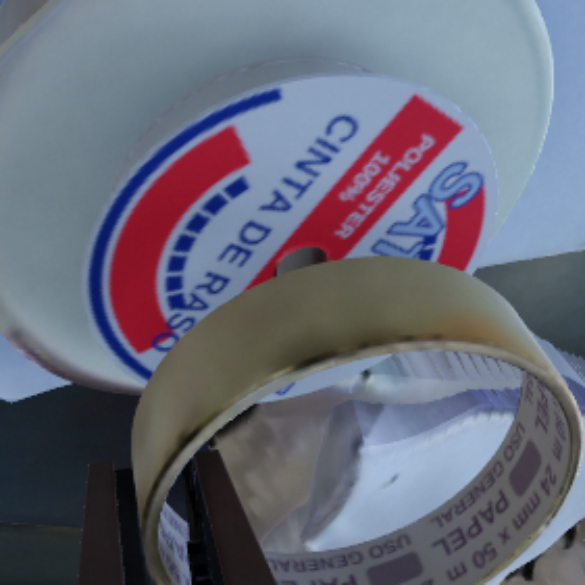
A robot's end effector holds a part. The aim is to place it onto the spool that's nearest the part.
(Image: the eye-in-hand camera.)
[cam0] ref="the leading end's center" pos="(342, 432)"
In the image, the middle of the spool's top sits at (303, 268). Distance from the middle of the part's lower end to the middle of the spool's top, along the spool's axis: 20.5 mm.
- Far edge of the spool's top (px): (350, 380)
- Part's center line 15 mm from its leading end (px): (363, 490)
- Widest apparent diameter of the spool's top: 442 px
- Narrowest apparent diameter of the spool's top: 303 px
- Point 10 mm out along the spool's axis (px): (321, 307)
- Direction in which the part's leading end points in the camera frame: [-0.29, -0.58, 0.76]

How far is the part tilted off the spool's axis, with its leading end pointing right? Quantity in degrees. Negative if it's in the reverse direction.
2

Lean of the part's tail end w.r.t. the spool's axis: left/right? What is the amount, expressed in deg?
2° left

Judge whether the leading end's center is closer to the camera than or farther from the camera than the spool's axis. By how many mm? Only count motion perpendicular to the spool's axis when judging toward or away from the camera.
24.4 mm farther

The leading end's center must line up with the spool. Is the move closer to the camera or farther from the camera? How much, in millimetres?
24.4 mm closer

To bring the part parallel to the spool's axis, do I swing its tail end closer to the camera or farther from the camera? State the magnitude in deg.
13° farther

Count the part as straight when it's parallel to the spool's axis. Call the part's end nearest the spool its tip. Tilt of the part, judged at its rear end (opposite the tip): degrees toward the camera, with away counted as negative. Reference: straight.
13°
